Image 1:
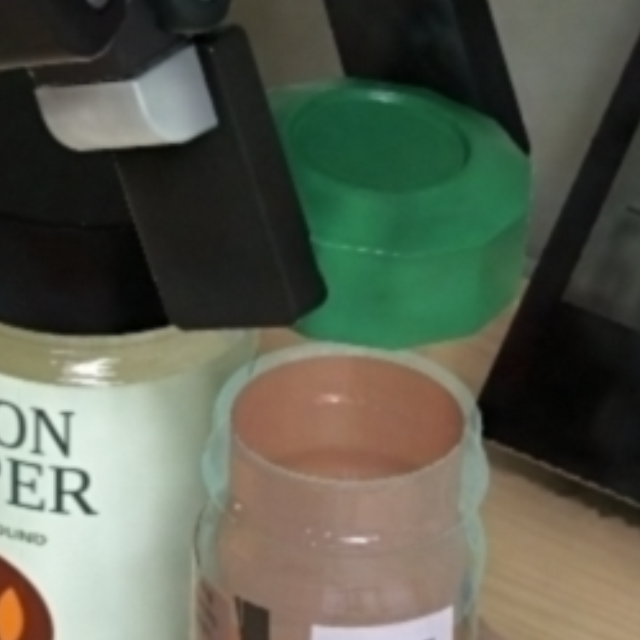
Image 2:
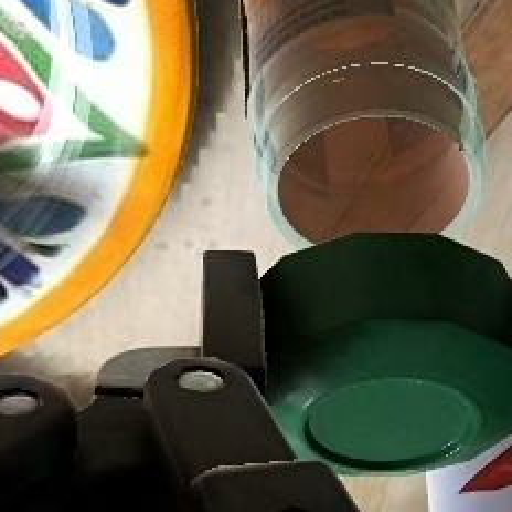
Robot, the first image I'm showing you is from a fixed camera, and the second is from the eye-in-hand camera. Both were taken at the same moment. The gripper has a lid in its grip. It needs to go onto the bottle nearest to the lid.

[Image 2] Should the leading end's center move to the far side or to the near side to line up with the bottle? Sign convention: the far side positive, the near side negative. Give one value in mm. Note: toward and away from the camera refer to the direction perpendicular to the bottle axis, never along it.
-2
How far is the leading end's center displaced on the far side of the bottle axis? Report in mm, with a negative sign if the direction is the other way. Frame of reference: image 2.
2
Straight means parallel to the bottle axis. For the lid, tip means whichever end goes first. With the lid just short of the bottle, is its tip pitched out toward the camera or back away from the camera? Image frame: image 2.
Out toward the camera
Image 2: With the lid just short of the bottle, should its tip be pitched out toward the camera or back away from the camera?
Back away from the camera
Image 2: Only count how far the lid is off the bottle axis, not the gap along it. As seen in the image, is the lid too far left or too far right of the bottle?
Too far left
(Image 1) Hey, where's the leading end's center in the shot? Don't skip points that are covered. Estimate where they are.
(362, 255)
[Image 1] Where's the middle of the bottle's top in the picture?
(347, 412)
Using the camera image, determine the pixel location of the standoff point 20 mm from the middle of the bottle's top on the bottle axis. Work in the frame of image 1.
(353, 281)
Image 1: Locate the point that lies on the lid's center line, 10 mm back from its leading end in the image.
(372, 190)
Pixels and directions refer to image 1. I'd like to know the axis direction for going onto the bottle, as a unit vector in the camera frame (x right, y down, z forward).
[-0.03, 0.85, 0.53]
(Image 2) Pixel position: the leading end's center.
(377, 321)
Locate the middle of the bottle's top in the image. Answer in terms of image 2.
(373, 193)
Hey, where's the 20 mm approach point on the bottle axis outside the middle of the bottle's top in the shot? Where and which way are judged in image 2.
(385, 285)
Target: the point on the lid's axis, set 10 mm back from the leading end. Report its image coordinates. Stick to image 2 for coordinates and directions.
(383, 380)
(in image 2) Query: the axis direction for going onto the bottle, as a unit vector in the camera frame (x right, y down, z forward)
[0.03, -0.67, 0.74]
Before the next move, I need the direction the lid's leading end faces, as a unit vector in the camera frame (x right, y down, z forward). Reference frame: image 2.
[0.02, -0.74, 0.67]
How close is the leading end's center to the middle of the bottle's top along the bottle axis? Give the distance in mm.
25 mm
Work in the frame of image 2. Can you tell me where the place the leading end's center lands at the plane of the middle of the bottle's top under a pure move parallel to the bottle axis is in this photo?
(363, 202)
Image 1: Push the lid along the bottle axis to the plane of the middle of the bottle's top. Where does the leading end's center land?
(354, 422)
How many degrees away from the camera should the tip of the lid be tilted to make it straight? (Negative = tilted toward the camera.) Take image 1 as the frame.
-2°
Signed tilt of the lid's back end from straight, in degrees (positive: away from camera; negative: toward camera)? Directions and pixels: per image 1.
-2°
